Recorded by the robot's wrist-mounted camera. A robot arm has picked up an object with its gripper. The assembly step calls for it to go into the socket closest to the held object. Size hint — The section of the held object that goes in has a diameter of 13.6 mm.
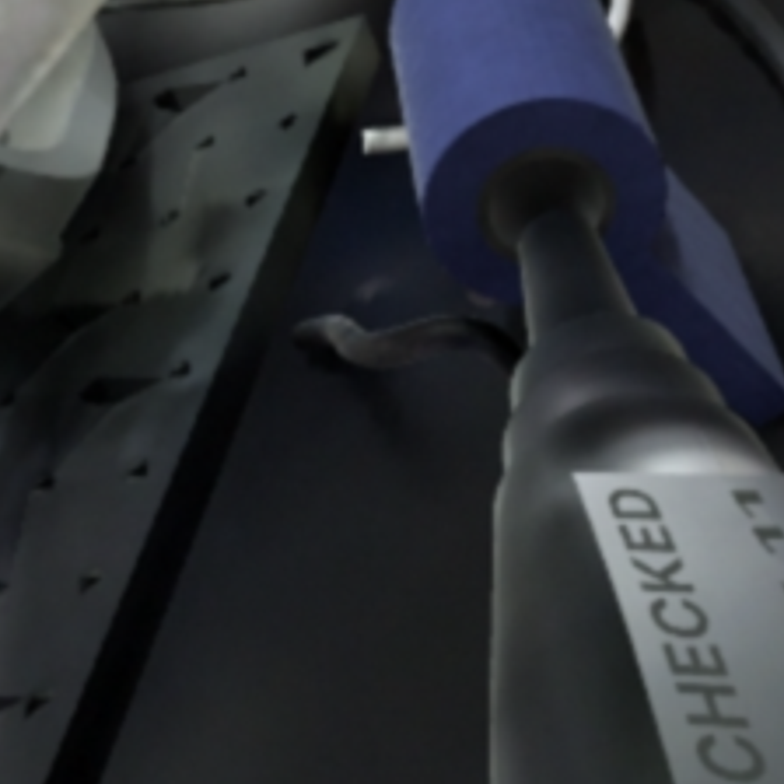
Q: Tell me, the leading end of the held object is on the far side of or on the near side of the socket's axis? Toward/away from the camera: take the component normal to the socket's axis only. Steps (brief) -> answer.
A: Leading end at x=558, y=244, socket at x=547, y=208
Gap along the axis ≈ 14.3 mm
Pushed straight in, it lands at x=540, y=179
Its miss has a component of 30.1 px to the near side
Scale that way ≈ 6.32 px/mm
Offset = 30.1 / 6.32 = 4.8 mm
Final answer: Near side

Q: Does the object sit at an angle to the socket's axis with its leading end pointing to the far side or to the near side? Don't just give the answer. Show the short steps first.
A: Leading end at x=558, y=244
50 mm back along its center line: x=640, y=516
If it were straight, that would be at x=641, y=540
The difference has a component of 23.0 px to the near side
At about 6.38 px/mm, that's 23.0 / 6.38 = 3.6 mm
Its back end leans asin(3.6 / 50) = 4° that way, so its leading end points to the far side
Final answer: Far side
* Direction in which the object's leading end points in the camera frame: [-0.21, -0.70, 0.69]
